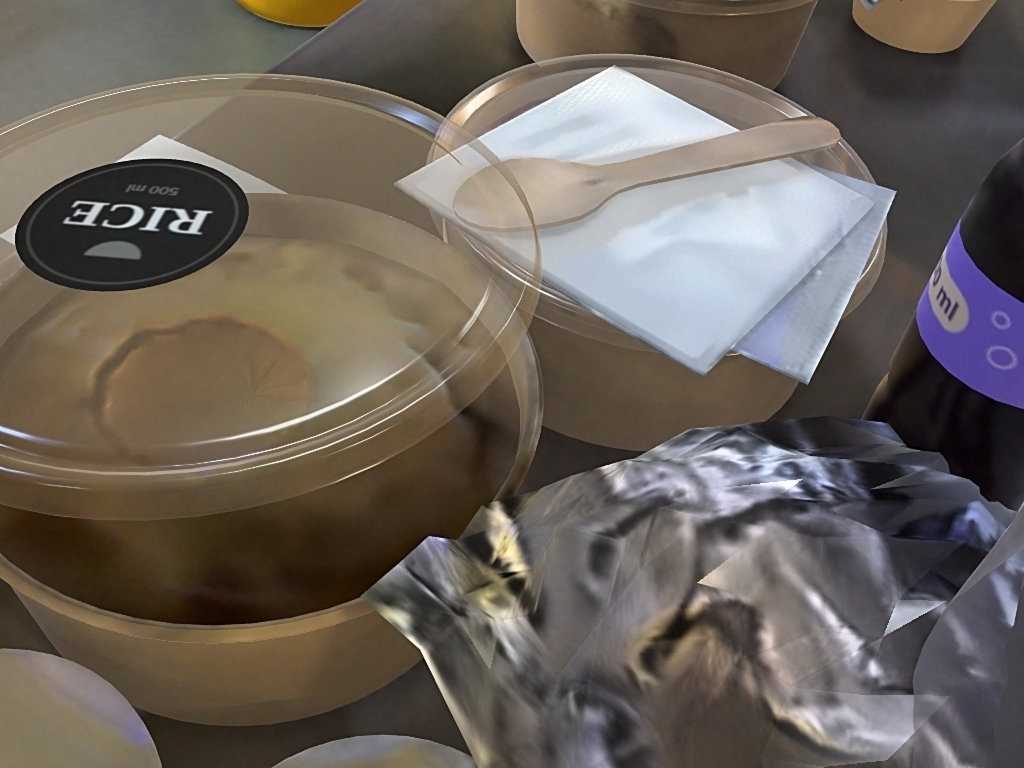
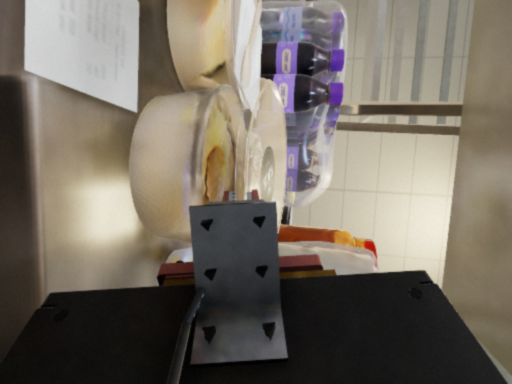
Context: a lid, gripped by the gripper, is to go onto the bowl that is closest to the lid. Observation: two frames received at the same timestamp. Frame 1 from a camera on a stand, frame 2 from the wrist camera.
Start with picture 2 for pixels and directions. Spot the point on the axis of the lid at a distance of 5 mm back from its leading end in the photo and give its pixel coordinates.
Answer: (270, 172)

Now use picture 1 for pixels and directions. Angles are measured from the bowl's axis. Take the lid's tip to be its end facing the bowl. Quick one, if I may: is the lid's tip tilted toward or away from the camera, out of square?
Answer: Toward

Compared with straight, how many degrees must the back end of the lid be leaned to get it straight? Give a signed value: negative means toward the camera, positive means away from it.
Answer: -4°

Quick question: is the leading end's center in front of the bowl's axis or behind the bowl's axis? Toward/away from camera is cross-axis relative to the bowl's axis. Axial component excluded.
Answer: behind

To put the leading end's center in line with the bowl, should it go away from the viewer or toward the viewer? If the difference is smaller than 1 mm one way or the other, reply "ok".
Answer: toward

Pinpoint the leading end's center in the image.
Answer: (208, 258)

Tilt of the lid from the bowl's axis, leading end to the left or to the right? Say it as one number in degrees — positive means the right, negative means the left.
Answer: 3

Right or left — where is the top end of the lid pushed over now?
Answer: It is pushed over to the left.

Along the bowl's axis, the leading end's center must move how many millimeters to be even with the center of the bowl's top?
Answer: 32 mm

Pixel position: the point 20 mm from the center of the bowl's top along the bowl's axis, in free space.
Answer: (241, 312)

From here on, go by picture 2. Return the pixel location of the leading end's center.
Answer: (264, 172)

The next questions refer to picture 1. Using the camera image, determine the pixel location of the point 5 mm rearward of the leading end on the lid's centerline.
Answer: (204, 240)

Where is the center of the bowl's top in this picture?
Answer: (248, 372)

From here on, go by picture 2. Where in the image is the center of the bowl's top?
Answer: (229, 170)

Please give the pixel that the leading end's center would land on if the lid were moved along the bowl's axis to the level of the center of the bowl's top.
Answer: (227, 170)

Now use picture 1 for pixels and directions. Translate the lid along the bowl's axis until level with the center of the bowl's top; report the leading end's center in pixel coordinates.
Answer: (222, 359)

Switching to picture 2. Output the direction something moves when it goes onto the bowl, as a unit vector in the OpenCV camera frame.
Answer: [-0.98, -0.06, 0.17]

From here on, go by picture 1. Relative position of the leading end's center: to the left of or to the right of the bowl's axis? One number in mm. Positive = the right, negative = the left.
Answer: -6

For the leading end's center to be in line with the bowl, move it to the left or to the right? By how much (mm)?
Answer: right, 6 mm
